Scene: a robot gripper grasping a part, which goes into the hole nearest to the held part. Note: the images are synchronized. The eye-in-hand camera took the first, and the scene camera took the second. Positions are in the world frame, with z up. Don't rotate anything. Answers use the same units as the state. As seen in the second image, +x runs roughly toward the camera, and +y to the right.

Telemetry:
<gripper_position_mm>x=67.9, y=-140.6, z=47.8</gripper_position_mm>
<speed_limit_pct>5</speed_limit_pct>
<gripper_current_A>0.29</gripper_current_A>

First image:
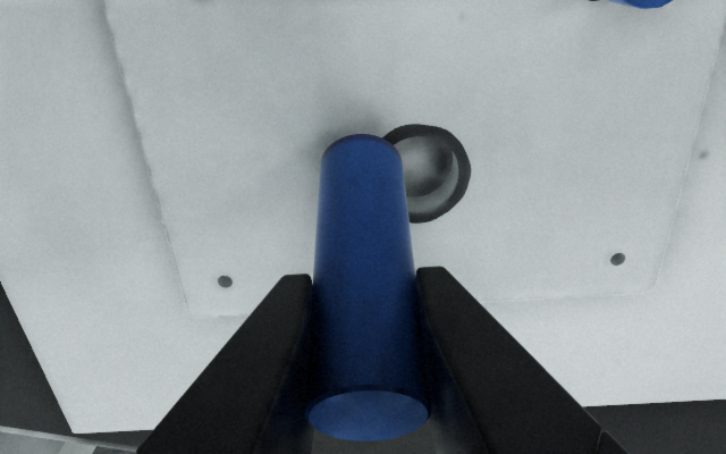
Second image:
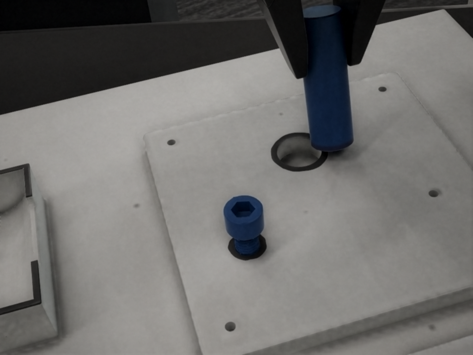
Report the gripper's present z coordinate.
47.8 mm
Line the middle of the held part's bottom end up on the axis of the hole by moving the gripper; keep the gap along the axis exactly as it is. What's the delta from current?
x=-0.6, y=-12.6, z=0.0
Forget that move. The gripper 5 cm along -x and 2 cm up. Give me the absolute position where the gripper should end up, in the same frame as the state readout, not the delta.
x=17.9, y=-140.6, z=67.8
